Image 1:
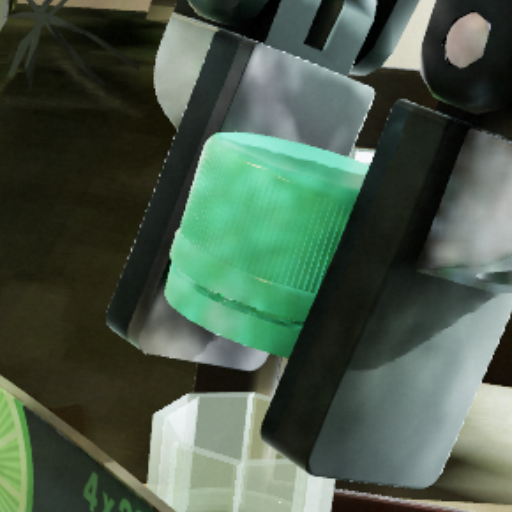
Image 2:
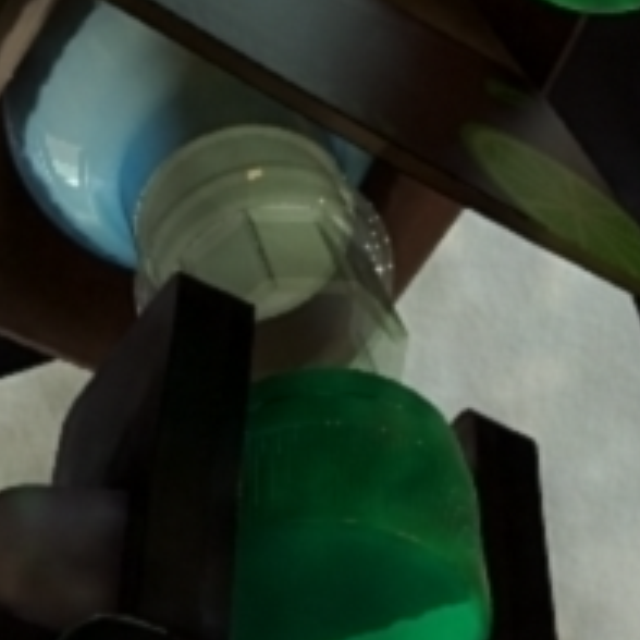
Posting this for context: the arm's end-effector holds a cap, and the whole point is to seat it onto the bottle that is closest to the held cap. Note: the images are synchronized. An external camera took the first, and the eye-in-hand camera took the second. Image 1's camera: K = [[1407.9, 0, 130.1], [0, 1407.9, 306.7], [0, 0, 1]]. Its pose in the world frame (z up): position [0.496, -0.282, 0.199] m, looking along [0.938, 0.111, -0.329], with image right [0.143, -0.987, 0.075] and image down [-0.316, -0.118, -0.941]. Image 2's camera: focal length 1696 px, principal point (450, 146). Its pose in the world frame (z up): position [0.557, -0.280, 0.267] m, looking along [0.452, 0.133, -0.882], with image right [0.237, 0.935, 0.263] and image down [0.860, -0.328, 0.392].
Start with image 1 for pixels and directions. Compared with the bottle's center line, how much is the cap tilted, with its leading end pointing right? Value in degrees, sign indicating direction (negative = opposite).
-10

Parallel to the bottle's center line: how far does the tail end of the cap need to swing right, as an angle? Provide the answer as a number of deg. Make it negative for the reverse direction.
-10
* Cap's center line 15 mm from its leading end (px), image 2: (328, 611)
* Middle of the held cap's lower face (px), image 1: (272, 322)

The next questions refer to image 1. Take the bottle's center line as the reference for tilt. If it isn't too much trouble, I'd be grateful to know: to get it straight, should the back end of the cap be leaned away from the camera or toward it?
Toward

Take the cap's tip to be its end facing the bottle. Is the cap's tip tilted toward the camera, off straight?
Yes.
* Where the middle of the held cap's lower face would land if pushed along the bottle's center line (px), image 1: (261, 415)
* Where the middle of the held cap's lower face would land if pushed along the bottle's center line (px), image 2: (295, 412)

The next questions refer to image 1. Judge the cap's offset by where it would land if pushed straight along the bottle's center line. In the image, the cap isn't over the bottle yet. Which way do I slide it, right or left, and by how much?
Left, 1.6 mm

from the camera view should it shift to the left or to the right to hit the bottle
to the left
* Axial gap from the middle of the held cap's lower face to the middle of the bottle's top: 11.3 mm
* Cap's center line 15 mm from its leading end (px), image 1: (311, 194)
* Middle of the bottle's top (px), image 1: (246, 426)

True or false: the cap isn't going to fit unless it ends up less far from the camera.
True
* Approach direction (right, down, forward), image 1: [-0.07, 0.94, 0.33]
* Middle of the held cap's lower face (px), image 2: (319, 482)
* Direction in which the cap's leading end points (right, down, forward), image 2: [-0.11, -0.50, 0.86]
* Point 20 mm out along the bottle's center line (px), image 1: (265, 255)
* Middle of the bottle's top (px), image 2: (300, 374)
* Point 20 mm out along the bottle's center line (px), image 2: (346, 501)
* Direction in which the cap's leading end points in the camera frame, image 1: [-0.26, 0.93, 0.27]
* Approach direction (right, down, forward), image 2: [-0.26, -0.39, 0.88]

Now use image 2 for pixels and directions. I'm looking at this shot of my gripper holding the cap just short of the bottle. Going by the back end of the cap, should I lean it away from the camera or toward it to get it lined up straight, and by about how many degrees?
Toward the camera, 4°
